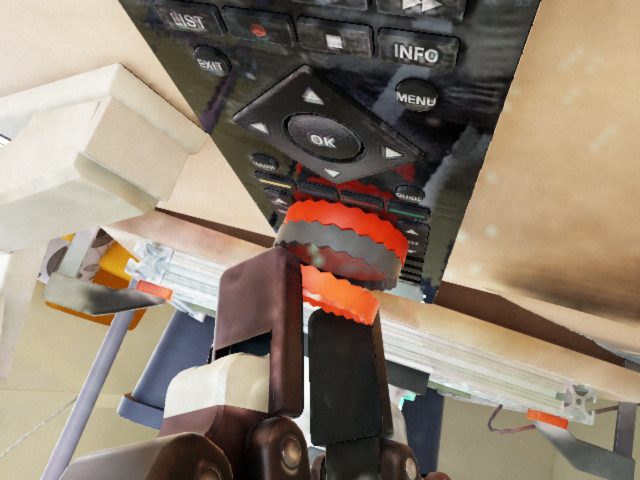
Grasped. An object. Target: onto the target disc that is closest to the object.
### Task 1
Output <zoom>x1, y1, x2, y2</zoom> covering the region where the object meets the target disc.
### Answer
<zoom>240, 120, 520, 400</zoom>
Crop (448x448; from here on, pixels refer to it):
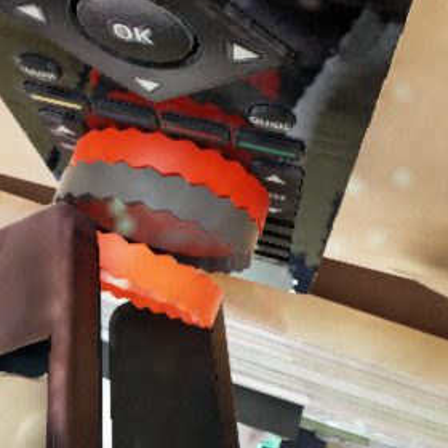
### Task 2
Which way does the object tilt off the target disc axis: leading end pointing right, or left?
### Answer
Right
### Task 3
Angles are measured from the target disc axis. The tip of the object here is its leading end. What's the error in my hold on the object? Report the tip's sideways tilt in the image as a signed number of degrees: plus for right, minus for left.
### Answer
4°
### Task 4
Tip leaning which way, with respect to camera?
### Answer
Toward the camera.
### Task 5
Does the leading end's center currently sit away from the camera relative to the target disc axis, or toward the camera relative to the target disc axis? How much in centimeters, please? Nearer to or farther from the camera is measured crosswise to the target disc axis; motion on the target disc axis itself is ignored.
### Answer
0.49 cm away
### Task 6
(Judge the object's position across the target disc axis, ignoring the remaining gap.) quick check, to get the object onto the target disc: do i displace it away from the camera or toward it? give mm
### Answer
toward the camera, 4.9 mm
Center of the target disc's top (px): (149, 238)
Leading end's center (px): (130, 254)
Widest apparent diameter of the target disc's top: 205 px
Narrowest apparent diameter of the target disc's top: 49 px
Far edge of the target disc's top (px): (141, 259)
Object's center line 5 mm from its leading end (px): (119, 282)
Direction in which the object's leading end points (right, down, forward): [0.37, -0.91, 0.21]
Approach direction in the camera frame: [0.30, -0.91, 0.28]
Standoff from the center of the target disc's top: 0.23 cm
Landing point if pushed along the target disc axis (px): (134, 241)
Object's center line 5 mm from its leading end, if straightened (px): (121, 283)
